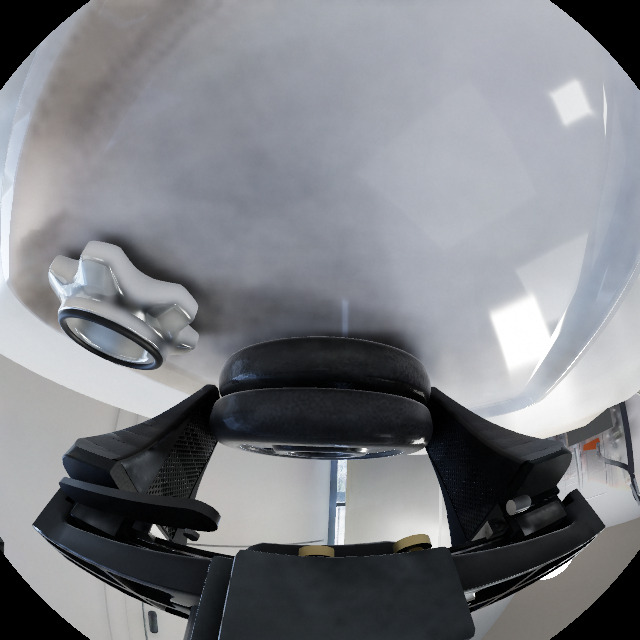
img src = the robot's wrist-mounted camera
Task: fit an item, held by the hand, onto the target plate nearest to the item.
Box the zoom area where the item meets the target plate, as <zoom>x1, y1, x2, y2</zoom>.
<zoom>110, 220, 500, 610</zoom>
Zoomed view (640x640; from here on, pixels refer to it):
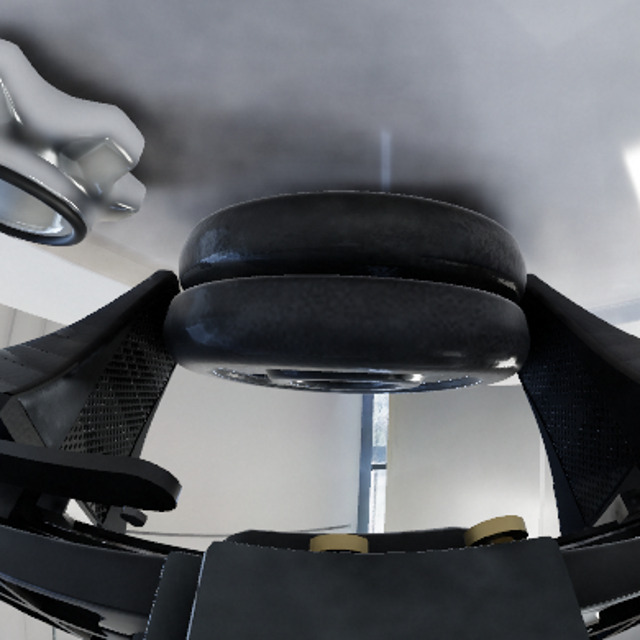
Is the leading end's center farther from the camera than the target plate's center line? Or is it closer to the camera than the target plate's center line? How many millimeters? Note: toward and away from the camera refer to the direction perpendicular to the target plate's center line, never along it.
Can't tell exactly from this view: somewhere between 9.0 mm closer and 1.0 mm farther. I'd look again from closer, or from another side.
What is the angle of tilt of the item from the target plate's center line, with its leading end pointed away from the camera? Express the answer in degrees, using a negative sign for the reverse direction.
1
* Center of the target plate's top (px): (349, 316)
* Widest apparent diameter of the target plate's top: 334 px
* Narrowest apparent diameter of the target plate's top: 75 px
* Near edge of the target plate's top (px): (351, 265)
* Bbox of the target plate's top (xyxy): [182, 264, 516, 340]
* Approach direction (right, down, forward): [0.05, -0.85, 0.52]
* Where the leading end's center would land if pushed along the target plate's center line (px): (347, 315)
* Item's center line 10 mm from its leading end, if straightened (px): (345, 362)
